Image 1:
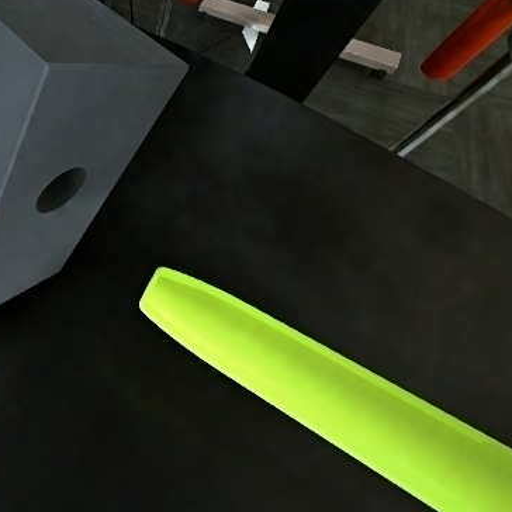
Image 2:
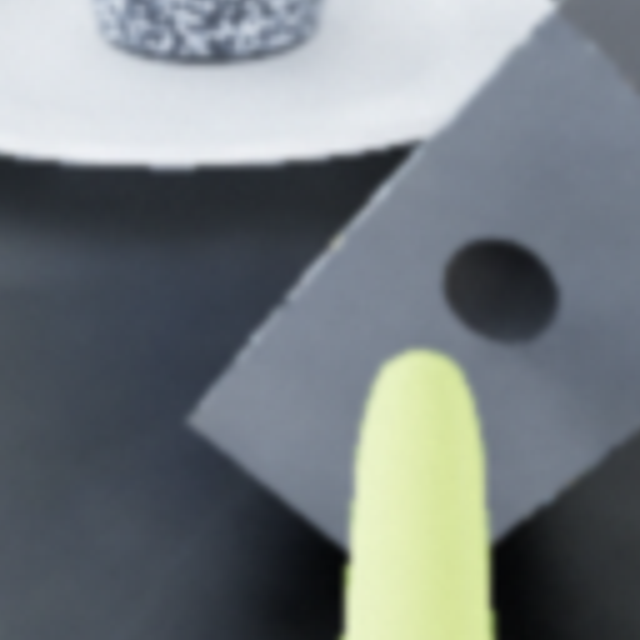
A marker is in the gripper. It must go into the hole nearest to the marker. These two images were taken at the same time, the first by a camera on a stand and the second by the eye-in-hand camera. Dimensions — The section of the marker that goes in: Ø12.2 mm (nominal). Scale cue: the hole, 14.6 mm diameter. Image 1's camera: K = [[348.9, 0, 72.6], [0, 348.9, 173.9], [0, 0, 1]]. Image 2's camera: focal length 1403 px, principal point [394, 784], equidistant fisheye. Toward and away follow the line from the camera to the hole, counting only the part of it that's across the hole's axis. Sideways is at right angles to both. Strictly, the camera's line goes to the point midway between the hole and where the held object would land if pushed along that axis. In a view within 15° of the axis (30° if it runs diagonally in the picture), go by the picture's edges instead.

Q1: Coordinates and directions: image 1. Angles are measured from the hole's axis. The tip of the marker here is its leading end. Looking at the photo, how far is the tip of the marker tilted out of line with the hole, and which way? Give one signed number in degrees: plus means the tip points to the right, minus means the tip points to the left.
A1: -19°
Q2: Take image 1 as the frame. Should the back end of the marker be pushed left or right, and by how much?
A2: Left, 19°
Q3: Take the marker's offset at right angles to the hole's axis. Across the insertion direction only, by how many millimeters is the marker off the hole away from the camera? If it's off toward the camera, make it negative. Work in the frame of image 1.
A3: -4.4 mm
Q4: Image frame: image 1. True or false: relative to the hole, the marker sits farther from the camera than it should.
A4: False
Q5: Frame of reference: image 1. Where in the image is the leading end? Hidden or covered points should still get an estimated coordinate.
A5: [148, 285]
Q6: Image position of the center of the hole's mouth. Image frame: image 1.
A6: [61, 190]
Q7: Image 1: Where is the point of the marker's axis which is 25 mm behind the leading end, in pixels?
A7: [288, 369]
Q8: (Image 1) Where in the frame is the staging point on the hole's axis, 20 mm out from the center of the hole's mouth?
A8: [119, 257]
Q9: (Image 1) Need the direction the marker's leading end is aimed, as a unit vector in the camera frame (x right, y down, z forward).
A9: [-0.83, -0.43, 0.35]
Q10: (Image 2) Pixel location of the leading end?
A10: [421, 383]
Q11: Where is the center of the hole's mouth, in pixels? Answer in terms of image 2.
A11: [500, 292]
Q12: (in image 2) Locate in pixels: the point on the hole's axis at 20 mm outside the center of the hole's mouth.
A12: [447, 377]
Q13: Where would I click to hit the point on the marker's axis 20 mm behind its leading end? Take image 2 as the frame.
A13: [419, 500]
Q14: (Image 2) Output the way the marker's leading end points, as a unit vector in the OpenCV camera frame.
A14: [0.02, -0.76, 0.65]
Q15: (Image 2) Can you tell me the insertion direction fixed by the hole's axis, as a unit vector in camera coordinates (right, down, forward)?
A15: [0.35, -0.73, 0.59]
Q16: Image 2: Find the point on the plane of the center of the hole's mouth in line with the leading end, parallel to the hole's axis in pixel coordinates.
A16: [500, 260]
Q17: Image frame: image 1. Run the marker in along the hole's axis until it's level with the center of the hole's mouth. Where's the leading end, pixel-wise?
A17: [58, 183]
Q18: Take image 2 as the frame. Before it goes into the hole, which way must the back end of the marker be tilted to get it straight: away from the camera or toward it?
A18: The back end must be tilted 9° away from the camera.
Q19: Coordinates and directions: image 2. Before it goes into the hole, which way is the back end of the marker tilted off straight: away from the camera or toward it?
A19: The back end is tilted 9° toward the camera.
